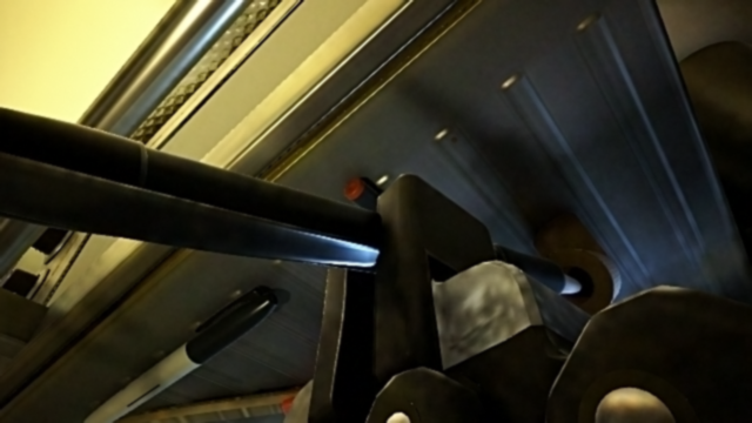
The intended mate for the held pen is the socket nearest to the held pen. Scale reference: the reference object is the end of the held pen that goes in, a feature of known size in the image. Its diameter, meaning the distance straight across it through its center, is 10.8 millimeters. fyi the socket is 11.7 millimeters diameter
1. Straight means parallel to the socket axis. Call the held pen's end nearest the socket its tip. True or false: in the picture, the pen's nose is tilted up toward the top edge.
False
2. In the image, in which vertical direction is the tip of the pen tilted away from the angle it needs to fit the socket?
Down
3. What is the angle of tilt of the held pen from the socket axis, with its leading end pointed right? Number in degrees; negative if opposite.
+14
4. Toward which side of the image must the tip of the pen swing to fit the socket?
Left
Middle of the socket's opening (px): (572, 285)
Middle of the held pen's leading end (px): (576, 286)
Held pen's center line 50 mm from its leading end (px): (482, 266)
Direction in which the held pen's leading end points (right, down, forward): [0.71, 0.20, 0.67]
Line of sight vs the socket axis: 8°
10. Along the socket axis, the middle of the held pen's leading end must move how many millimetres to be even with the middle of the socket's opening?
Can't tell exactly from nearly end-on: roughly 1 to 16 mm. A look from the side would settle it.
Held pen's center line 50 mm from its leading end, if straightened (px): (542, 301)
